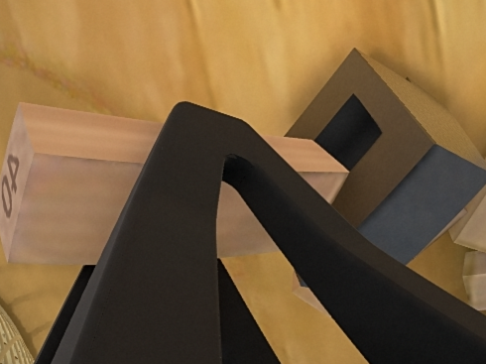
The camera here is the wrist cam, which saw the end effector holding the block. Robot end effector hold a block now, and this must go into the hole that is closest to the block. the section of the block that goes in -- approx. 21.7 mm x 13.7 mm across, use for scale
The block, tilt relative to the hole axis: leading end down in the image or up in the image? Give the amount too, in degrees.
13° up
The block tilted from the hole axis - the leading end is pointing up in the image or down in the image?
Up
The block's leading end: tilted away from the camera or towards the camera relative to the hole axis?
Away
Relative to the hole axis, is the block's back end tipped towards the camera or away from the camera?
Towards
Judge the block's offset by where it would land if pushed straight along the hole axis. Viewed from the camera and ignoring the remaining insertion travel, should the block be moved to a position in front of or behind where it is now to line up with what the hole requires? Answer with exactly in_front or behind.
behind
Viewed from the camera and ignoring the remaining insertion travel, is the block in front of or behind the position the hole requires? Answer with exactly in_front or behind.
in_front
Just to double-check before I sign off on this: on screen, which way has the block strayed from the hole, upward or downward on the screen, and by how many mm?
Downward, 12.3 mm
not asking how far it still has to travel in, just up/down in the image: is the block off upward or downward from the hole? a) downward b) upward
a
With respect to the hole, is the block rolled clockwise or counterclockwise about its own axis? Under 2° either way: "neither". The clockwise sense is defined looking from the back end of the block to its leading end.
Counterclockwise
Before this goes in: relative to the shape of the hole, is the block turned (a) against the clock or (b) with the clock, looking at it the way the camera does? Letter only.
a
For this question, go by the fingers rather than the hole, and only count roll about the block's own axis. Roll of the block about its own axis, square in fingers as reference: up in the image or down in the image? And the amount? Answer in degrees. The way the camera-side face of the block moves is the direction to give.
13° up
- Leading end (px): (309, 193)
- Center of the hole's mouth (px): (335, 149)
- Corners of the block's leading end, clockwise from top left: (312, 139), (350, 171), (306, 247), (273, 212)
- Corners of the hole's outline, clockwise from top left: (353, 92), (383, 132), (315, 208), (294, 163)
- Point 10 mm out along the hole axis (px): (306, 136)
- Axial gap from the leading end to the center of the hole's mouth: 9.8 mm
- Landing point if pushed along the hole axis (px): (339, 204)
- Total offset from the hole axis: 15.4 mm
